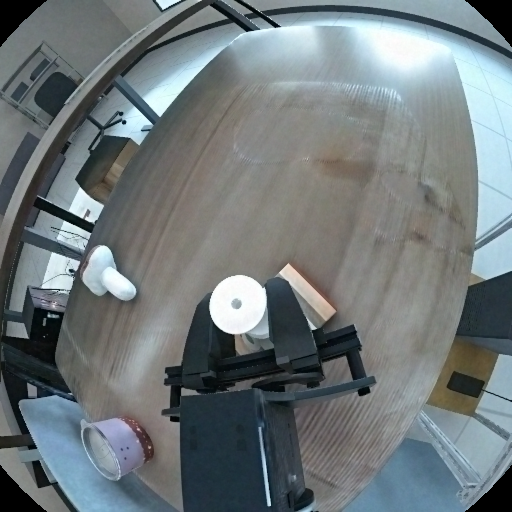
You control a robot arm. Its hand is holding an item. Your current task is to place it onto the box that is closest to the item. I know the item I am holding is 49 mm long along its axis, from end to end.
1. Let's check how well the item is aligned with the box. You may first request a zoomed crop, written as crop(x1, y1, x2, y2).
crop(130, 200, 400, 470)
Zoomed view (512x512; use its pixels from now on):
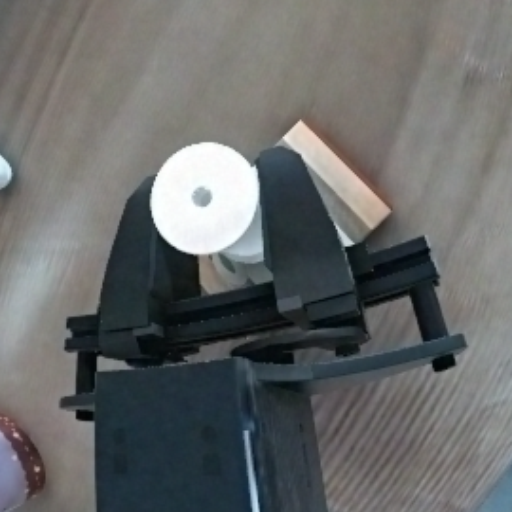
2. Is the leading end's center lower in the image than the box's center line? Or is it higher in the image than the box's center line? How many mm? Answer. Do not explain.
Higher, 3 mm
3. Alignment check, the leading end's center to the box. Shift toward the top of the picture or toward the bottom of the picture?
Down
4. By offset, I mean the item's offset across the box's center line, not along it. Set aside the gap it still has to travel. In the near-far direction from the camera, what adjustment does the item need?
Move it nearer the camera.
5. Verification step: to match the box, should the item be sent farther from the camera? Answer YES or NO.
NO
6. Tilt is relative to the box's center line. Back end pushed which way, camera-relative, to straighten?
Away from the camera.
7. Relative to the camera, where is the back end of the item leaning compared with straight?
Toward the camera
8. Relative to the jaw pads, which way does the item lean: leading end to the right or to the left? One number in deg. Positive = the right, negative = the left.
-2
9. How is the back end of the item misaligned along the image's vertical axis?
Tilted up
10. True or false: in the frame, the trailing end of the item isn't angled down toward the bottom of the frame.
True
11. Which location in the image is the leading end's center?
[250, 221]
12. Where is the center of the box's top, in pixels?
[275, 230]
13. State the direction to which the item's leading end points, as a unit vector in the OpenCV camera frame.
[0.28, 0.38, 0.88]
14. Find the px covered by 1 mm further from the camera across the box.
2.6
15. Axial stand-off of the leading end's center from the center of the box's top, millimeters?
Can't tell exactly from nearly end-on: about 0 to 16 mm. A side view would settle it.
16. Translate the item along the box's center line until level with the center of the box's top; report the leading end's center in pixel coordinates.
[253, 222]
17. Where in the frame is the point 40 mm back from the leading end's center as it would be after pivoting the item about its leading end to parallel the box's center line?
[205, 219]
